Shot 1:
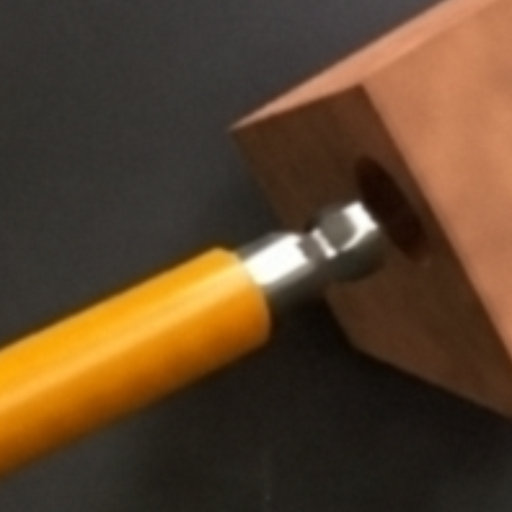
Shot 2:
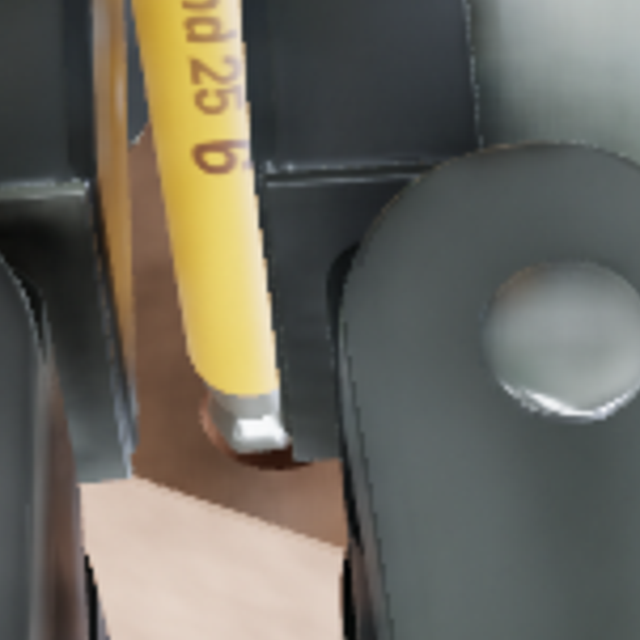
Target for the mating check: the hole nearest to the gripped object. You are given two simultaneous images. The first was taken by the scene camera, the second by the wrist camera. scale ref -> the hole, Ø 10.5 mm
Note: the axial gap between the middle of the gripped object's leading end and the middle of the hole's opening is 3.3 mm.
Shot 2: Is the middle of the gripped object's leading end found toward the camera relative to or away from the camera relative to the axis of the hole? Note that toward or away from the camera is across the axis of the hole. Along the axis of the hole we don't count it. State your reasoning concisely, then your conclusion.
Shot 2: leading end at [258, 417], hole at [280, 406]
Shot 1: leading end at [370, 229], hole at [391, 210]
Let g be the gap along the axis, d the offset away from shot 2's camera, and s the offset to the right in shot 2
s ≈ -1.5 mm
In shot 2 it looks -0.5 mm out along the axis: 0.62 g + 0.78 d = -0.5
In shot 1 it looks 2.2 mm out along the axis: 0.96 g + 0.27 d + 0.1 s = 2.2
Solving: g = 3.4 mm, d = -3.3 mm
Answer: Toward
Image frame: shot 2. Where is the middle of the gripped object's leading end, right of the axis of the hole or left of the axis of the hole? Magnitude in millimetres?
Left, 1.5 mm
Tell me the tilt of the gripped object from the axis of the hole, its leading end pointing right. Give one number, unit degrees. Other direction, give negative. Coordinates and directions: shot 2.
0
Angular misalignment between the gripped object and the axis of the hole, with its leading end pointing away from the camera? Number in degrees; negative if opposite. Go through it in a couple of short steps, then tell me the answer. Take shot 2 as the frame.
If it were straight, the gripped object would be seen about 38° from end-on
It's seen about 24° from end-on
Its back end leans 38 - 24 = 14° toward the camera, so its leading end points away from the camera
Answer: 14
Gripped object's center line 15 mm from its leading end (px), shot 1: [201, 315]
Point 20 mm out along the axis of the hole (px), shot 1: [178, 344]
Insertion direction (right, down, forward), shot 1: [0.85, -0.51, 0.15]
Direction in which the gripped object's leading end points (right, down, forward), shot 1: [0.85, -0.37, 0.36]
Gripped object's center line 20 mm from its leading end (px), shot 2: [243, 281]
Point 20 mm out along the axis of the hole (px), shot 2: [260, 204]
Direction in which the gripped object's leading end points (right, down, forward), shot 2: [-0.02, 0.46, 0.89]
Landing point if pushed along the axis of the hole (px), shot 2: [262, 448]
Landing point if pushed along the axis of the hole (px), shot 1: [405, 207]
